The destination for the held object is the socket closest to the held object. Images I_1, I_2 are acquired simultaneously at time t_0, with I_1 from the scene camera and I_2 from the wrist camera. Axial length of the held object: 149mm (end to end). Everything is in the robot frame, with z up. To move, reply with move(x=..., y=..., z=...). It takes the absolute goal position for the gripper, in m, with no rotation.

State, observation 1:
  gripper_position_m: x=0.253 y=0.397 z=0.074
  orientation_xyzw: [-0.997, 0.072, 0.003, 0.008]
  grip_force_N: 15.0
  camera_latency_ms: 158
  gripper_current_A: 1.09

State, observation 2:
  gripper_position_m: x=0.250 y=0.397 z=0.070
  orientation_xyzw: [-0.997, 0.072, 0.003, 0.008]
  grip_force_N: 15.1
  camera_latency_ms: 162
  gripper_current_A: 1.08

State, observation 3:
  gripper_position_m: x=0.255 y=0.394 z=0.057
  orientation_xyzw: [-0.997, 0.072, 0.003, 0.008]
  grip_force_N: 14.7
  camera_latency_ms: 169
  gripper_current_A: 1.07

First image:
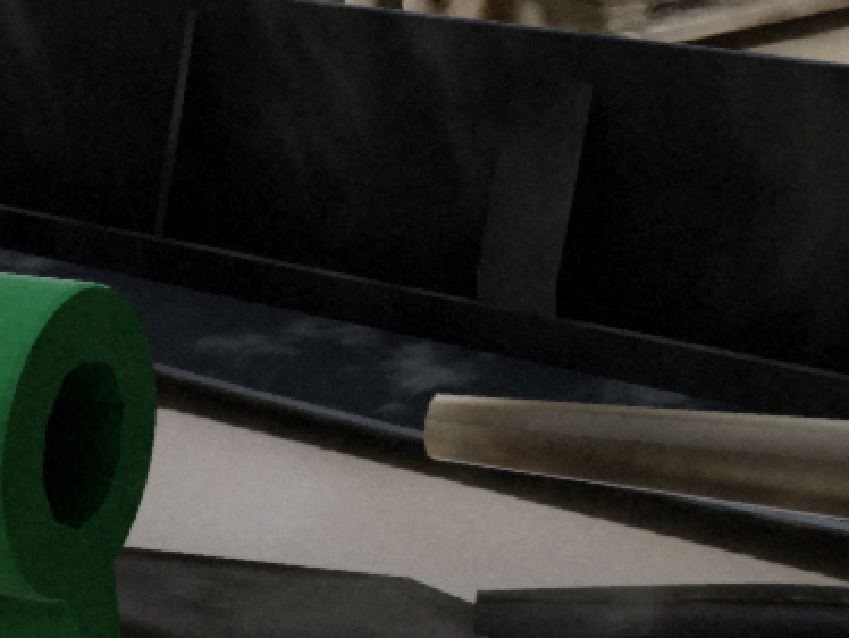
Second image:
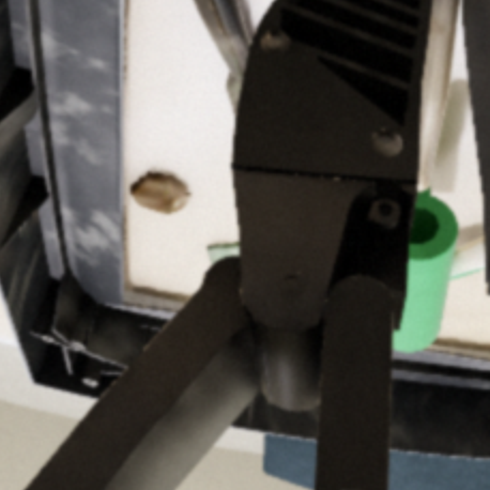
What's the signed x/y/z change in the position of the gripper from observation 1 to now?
x=0.002 y=-0.003 z=-0.017
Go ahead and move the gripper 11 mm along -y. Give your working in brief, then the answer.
Now at x=0.255 y=0.394 z=0.057
Move by x=0.000 y=-0.011 z=0.000
x: 0.255 + 0.000 = 0.255
y: 0.394 - 0.011 = 0.383
z: 0.057 + 0.000 = 0.057
Answer: move(x=0.255, y=0.383, z=0.057)
